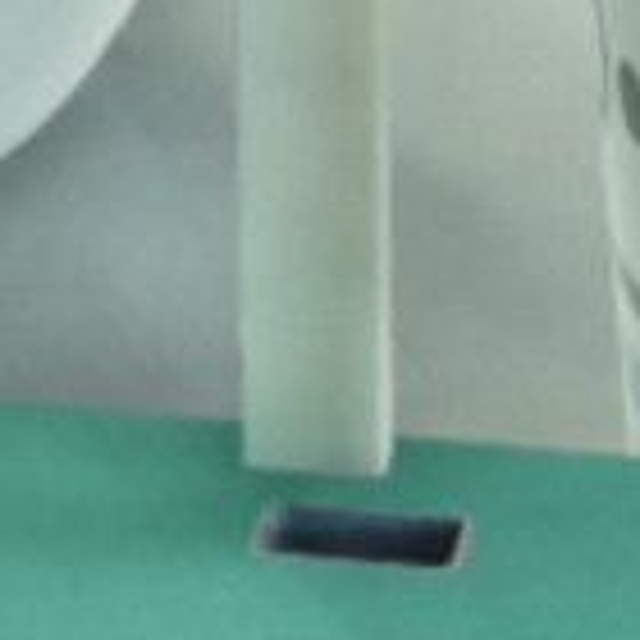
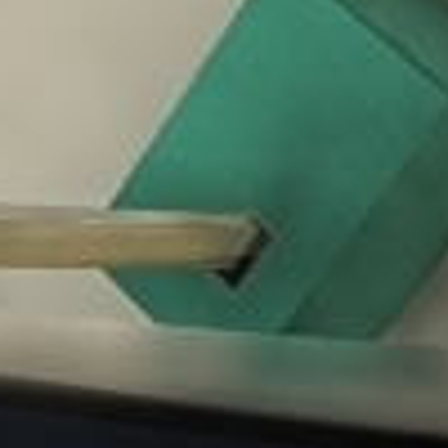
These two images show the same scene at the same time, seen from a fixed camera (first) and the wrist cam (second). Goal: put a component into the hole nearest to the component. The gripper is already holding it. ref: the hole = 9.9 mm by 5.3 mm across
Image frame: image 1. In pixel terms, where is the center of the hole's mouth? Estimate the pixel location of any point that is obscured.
[361, 535]
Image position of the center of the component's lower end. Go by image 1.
[316, 456]
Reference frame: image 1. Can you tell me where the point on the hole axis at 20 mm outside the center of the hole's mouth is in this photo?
[370, 177]
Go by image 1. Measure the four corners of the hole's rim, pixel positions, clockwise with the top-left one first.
[273, 502], [465, 519], [450, 568], [256, 551]
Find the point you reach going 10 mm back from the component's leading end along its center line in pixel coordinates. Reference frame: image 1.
[315, 288]
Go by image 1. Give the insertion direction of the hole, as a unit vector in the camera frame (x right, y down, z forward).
[0.00, 0.85, 0.53]
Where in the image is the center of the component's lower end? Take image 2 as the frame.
[237, 242]
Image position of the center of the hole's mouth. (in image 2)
[240, 251]
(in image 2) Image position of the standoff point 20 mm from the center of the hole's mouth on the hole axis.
[161, 264]
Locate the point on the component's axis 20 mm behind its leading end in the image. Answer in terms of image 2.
[146, 241]
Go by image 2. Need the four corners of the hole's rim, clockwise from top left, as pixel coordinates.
[246, 210], [274, 236], [234, 292], [207, 266]
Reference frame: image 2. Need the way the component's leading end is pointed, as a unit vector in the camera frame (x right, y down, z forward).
[0.68, 0.12, 0.72]
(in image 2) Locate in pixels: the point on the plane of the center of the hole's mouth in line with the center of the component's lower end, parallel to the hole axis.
[252, 239]
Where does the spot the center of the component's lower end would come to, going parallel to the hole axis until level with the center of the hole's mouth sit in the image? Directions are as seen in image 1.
[314, 527]
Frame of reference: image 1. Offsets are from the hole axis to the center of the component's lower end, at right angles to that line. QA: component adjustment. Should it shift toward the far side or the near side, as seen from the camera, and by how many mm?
Near side, 1 mm
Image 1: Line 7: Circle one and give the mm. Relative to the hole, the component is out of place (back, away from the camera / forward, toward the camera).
Back, away from the camera, 1 mm
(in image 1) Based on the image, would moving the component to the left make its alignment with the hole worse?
Yes
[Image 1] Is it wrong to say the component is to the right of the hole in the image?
Yes
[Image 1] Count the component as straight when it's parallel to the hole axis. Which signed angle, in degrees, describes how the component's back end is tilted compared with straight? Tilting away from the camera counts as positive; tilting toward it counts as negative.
-6°
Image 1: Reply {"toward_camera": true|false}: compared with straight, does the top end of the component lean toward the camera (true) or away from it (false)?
{"toward_camera": true}
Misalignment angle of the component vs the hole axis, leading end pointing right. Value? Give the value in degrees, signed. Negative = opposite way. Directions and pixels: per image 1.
1
